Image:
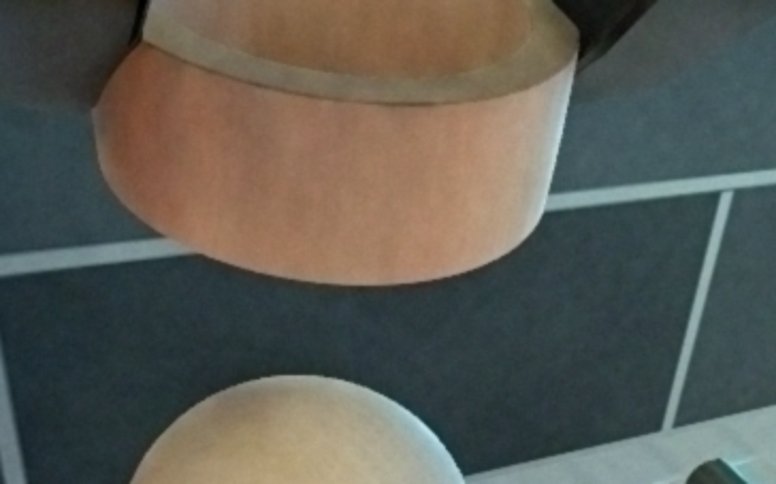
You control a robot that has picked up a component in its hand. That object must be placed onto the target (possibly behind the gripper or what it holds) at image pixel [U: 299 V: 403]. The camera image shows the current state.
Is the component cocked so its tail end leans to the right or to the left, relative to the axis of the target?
Right
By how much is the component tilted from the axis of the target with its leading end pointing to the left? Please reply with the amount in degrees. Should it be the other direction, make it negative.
2
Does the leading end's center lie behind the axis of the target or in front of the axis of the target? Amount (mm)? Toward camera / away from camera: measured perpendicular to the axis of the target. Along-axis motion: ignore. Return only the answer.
In front, 1 mm
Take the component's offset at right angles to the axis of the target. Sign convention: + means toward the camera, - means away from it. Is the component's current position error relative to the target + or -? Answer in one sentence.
The error is +.
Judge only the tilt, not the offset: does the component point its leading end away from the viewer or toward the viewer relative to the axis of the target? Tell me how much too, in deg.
Away, 7°
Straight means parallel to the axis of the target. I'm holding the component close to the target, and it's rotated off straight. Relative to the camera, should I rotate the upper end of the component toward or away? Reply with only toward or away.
away
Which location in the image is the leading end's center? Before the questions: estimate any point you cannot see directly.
(330, 159)
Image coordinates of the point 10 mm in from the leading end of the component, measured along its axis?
(337, 53)
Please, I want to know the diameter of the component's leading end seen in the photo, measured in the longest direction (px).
451 px
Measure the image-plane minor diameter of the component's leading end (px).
219 px
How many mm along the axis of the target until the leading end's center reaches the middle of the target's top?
28 mm
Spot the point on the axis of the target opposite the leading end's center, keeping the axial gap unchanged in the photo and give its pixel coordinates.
(299, 152)
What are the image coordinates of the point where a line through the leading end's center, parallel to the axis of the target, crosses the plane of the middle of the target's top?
(325, 410)
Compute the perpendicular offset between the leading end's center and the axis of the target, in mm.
3 mm
